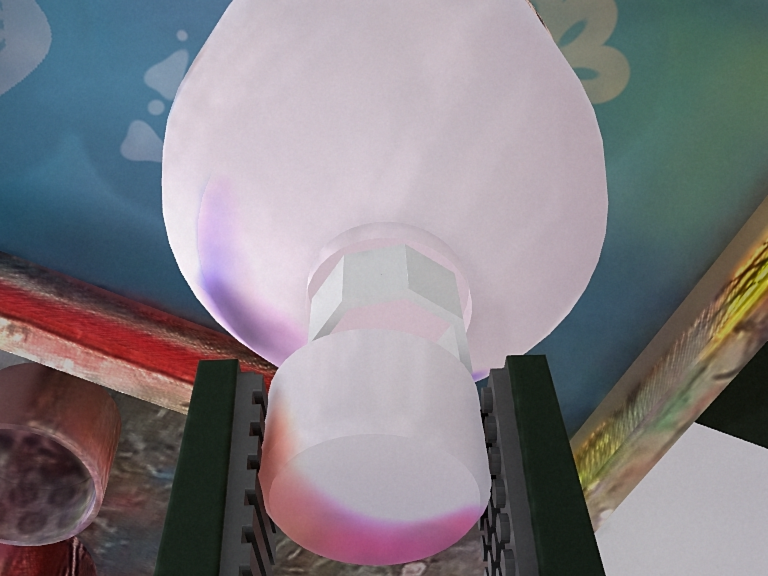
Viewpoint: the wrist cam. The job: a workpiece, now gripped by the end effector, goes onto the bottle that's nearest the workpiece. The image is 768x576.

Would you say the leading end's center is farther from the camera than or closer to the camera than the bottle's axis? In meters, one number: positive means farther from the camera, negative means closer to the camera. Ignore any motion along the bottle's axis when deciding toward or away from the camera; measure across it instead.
0.004
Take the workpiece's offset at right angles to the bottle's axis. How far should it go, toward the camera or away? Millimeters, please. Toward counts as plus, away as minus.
+4 mm
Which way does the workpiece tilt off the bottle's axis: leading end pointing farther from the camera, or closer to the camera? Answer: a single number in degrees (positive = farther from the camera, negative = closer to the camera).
-6
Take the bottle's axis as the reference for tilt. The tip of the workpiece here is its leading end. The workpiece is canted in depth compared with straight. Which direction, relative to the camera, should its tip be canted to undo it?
Away from the camera
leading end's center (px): (374, 406)
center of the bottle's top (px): (391, 359)
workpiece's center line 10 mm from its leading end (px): (375, 464)
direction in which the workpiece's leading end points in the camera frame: [-0.03, -0.60, 0.80]
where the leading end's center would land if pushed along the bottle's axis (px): (373, 382)
